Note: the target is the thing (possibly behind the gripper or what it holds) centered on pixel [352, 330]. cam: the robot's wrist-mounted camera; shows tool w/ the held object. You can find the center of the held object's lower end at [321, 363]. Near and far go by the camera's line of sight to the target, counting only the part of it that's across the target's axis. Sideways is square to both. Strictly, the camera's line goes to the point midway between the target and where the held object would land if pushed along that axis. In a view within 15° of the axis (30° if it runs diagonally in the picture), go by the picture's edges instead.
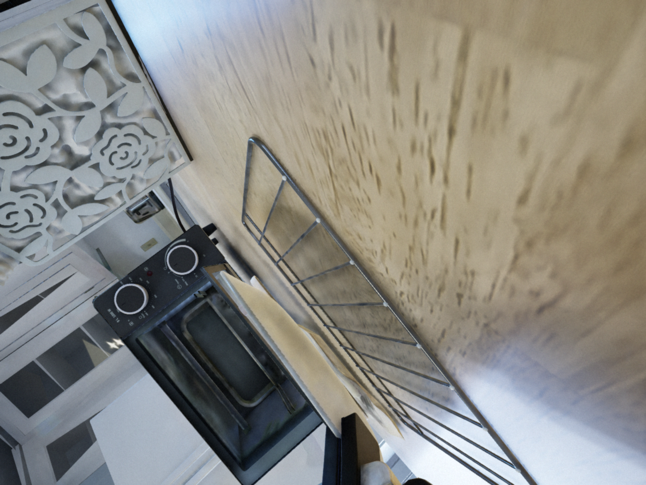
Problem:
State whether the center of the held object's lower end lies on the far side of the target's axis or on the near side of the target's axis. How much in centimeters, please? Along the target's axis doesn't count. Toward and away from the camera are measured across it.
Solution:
Can't tell exactly from this view: probably between 1.5 cm to the near side and 0.1 cm to the far side. I'd look again from closer, or from another side.

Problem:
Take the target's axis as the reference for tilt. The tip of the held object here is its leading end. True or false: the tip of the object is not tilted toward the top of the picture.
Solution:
True

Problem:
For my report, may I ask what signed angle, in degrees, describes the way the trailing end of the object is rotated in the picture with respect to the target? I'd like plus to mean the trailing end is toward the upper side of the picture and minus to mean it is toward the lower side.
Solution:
+3°
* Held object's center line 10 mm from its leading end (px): [308, 374]
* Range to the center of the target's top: 26.4 cm
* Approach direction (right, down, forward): [0.75, -0.60, 0.28]
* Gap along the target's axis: 3.1 cm
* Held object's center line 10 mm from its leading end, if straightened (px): [309, 374]
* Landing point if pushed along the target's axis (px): [356, 330]
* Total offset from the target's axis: 0.9 cm
